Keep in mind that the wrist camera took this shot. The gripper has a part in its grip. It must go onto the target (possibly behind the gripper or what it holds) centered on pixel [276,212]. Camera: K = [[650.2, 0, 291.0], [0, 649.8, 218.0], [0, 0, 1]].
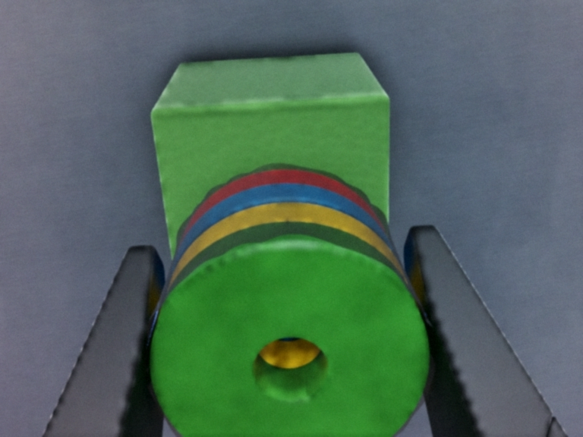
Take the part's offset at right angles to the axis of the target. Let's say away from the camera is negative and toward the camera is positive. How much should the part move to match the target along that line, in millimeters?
-10.2 mm
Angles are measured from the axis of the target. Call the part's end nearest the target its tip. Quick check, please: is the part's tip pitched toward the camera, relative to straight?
No
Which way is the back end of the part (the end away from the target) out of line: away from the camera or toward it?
Toward it
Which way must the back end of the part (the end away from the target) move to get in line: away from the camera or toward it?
Away from the camera
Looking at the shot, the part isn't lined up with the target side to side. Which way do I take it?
Left
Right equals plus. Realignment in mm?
-1.2 mm
